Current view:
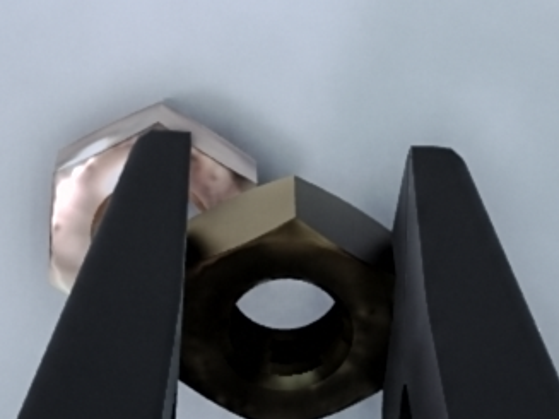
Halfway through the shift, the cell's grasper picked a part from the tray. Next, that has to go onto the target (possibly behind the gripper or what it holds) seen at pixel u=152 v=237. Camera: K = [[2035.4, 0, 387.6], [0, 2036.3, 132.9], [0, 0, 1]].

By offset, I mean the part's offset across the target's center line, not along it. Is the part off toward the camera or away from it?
toward

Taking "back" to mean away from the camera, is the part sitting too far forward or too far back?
too far forward

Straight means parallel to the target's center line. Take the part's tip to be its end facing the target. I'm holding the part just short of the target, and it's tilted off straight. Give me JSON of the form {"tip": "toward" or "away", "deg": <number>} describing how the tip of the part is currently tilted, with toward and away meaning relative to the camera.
{"tip": "toward", "deg": 12}

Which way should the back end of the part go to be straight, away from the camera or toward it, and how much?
Toward the camera, 12 degrees.

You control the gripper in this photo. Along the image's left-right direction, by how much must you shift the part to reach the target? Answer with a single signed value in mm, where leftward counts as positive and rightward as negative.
+9.7 mm
